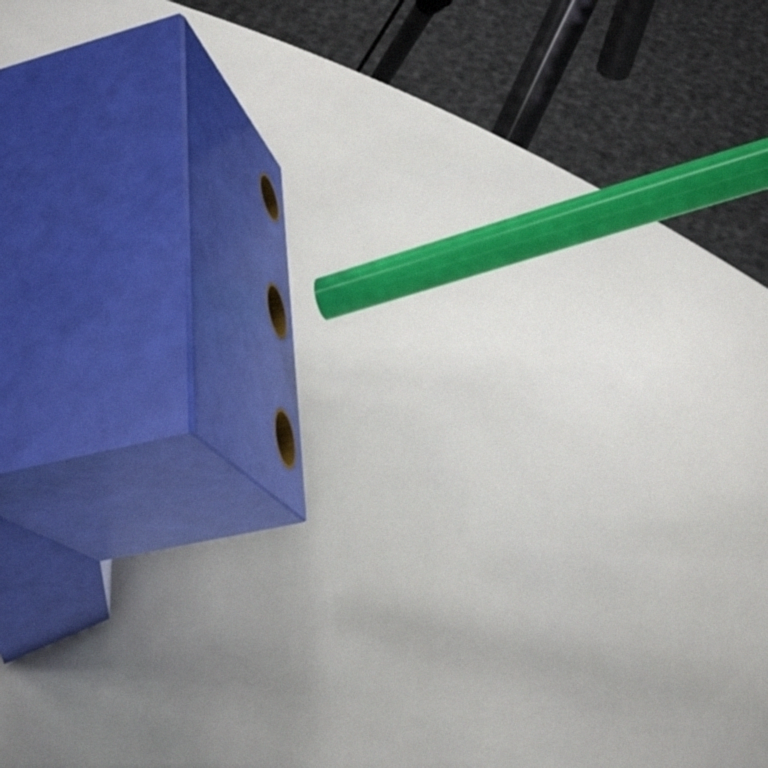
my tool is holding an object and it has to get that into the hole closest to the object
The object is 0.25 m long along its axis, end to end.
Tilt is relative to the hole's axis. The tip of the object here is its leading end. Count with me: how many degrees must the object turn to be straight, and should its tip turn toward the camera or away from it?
4 degrees, toward the camera.
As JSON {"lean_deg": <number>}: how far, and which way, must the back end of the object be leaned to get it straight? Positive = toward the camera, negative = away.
{"lean_deg": -4}
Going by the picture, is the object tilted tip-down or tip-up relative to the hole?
tip-down
